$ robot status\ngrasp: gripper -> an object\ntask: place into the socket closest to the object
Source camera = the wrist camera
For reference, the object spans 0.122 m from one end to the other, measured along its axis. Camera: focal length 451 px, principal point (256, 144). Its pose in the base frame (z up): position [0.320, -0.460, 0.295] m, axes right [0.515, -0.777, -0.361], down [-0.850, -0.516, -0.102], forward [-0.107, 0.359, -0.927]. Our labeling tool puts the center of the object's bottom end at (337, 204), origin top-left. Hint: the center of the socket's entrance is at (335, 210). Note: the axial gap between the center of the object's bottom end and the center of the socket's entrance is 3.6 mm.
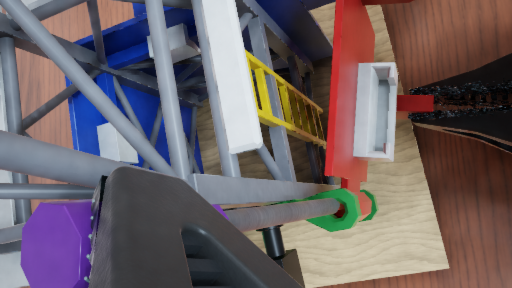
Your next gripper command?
Swing the object's back end 10° to the right and 2° toward the top of the picture, pivoting on its leading end. Shift the object 1.3 mm to the left and 2.1 mm toward the bottom of the picture. Then guide it straight in.
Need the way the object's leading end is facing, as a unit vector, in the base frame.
[0.13, -0.13, -0.98]
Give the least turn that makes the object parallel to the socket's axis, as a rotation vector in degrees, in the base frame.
[7, 8, 0]
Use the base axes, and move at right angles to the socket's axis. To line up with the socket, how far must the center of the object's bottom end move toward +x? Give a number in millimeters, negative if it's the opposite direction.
-2.5
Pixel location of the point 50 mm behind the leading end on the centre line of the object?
(274, 215)
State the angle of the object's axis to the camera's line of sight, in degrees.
22°
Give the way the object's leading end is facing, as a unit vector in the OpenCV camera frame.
[0.52, 0.05, 0.85]
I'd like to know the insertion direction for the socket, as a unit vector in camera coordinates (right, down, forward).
[0.36, 0.10, 0.93]
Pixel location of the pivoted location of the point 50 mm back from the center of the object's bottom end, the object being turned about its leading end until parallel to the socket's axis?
(303, 209)
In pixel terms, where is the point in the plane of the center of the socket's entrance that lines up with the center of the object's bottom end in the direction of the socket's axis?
(339, 204)
